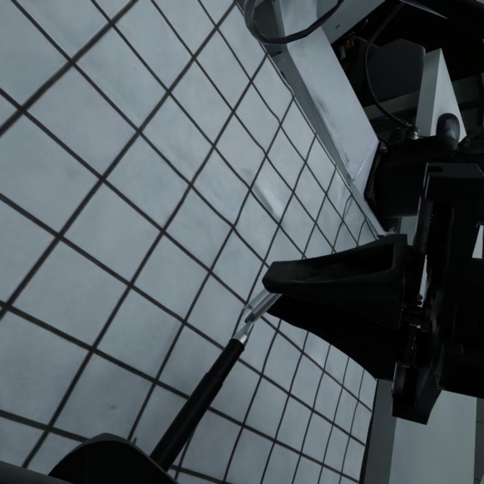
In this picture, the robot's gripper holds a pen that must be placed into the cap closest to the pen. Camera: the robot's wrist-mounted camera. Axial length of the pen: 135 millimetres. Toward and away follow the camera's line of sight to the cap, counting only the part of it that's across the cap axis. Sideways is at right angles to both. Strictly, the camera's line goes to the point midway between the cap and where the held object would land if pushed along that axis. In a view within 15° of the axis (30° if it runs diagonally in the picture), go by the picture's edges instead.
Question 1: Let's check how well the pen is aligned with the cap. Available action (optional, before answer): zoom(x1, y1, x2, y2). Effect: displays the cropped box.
zoom(180, 270, 280, 370)
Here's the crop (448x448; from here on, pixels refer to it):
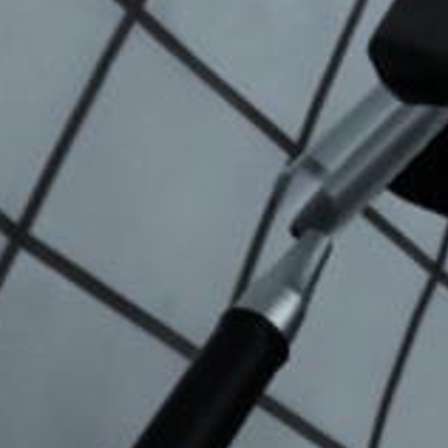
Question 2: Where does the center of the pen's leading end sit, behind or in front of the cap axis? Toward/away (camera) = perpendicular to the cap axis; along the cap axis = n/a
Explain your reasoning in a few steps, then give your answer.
Leading end at (319, 239), cap at (306, 206)
Gap along the axis ≈ 1.0 mm
Pushed straight in, it lands at (324, 234)
Its miss has a component of 5.9 px away from the viewer
Scale that way ≈ 5.13 px/mm
Offset = 5.9 / 5.13 = 1.2 mm
Answer: Behind
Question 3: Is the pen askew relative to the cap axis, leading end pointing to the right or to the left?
Left
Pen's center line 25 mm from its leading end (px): (211, 402)
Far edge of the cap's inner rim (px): (290, 223)
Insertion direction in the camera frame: [0.59, -0.43, 0.69]
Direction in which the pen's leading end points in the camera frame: [0.47, -0.52, 0.71]
